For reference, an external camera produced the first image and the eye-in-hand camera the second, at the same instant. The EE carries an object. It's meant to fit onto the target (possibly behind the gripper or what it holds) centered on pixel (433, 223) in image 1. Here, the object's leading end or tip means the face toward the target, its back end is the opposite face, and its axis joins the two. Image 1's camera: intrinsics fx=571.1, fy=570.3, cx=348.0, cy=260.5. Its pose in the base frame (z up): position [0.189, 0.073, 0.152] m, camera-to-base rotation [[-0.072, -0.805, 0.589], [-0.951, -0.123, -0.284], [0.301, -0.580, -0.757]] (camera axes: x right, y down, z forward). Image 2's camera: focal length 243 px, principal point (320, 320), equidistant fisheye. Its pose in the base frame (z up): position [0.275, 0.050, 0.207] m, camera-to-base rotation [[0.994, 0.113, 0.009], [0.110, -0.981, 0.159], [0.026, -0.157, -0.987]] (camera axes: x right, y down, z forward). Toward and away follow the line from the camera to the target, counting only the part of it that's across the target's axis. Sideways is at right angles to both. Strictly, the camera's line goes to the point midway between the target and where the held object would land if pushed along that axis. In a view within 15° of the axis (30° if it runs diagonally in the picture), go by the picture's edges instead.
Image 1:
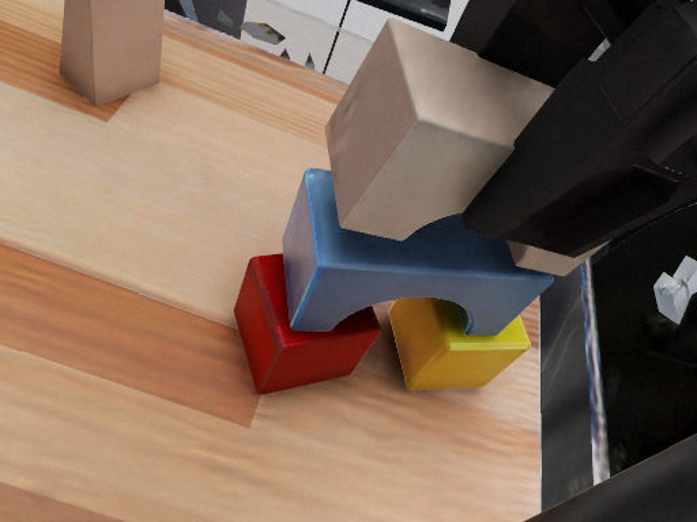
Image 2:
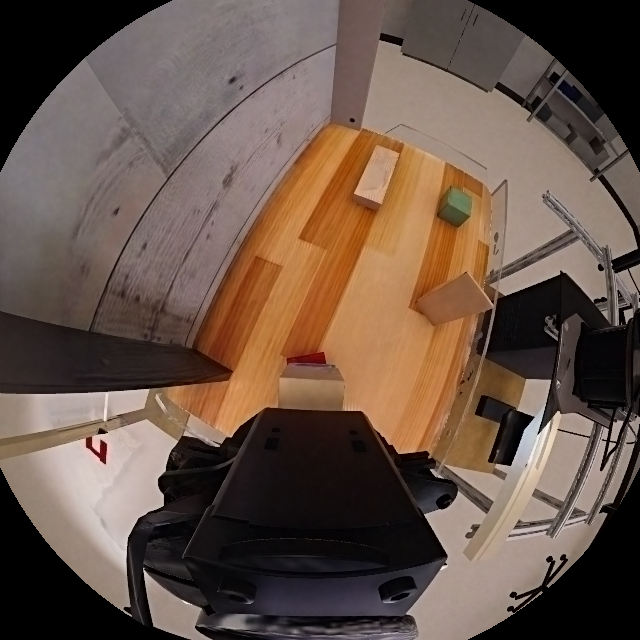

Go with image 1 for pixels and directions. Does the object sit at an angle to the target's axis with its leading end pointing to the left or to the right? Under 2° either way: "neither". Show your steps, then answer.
Leading end at (448, 205)
20 mm back along its center line: (502, 145)
If it were straight, that would be at (490, 142)
The difference has a component of 11.9 px to the right
At about 4.84 px/mm, that's 11.9 / 4.84 = 2.5 mm
Its back end leans asin(2.5 / 20) = 7° that way, so its leading end points to the left
Answer: Left
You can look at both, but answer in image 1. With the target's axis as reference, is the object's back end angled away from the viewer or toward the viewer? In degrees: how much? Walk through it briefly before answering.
Leading end at (448, 205)
20 mm back along its center line: (502, 145)
If it were straight, that would be at (490, 142)
The difference has a component of 5.5 px away from the viewer
At about 2.68 px/mm, that's 5.5 / 2.68 = 2.1 mm
Its back end leans asin(2.1 / 20) = 6° that way, so its leading end points toward the viewer
Answer: 6° away
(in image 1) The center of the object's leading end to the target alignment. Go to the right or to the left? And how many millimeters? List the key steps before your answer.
Leading end at (448, 205), target at (433, 223)
Gap along the axis ≈ 6.8 mm
Pushed straight on, it lands at (436, 224)
Its miss has a component of 2.2 px to the right
Scale that way ≈ 4.15 px/mm
Offset = 2.2 / 4.15 = 0.5 mm
Answer: 0.5 mm left
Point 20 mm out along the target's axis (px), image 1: (472, 165)
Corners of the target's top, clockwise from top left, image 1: (306, 165), (521, 192), (558, 280), (319, 263)
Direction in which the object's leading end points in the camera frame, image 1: [-0.45, 0.57, 0.69]
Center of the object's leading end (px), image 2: (309, 416)
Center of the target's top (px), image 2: (309, 413)
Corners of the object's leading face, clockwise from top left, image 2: (286, 364), (338, 367), (330, 460), (283, 458)
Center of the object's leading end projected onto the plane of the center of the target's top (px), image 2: (309, 414)
